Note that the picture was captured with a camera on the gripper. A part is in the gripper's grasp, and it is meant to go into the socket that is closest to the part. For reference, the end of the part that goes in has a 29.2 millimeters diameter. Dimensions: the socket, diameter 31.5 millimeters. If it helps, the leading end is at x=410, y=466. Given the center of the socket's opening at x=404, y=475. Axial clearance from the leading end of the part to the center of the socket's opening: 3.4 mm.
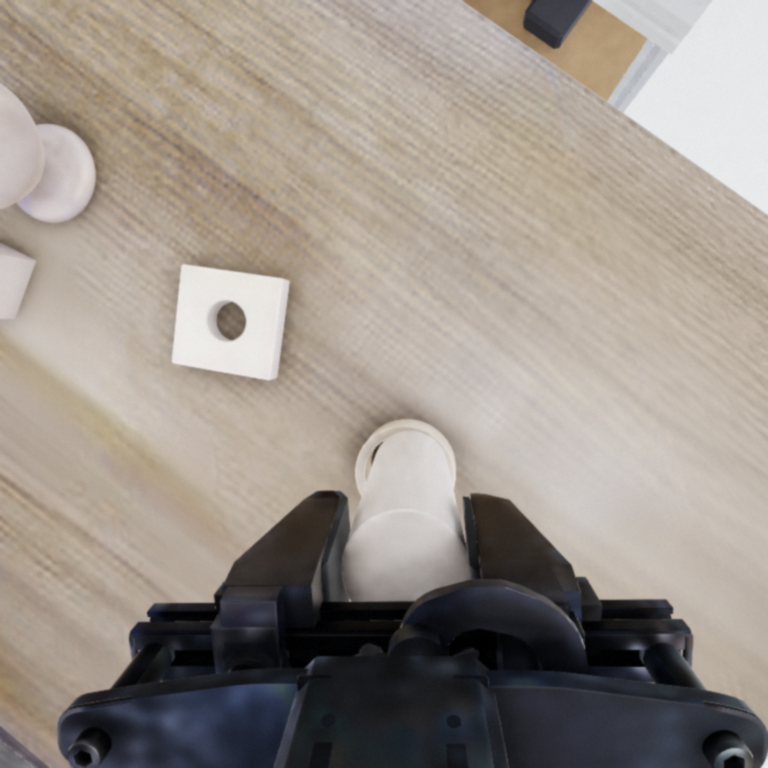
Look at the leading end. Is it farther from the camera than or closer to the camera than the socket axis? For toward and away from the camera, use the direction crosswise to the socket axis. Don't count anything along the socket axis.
closer

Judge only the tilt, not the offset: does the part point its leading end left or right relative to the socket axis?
left

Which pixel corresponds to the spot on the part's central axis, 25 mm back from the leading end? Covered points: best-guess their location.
x=409, y=485

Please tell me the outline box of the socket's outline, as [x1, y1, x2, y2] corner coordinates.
[364, 435, 444, 514]

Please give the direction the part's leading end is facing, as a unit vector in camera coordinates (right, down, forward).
[0.07, -0.11, 0.99]

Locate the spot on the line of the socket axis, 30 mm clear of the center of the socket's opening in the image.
x=395, y=499

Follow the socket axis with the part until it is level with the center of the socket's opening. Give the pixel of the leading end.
x=411, y=464

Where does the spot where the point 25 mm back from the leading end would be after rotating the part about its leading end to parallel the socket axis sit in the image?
x=403, y=485
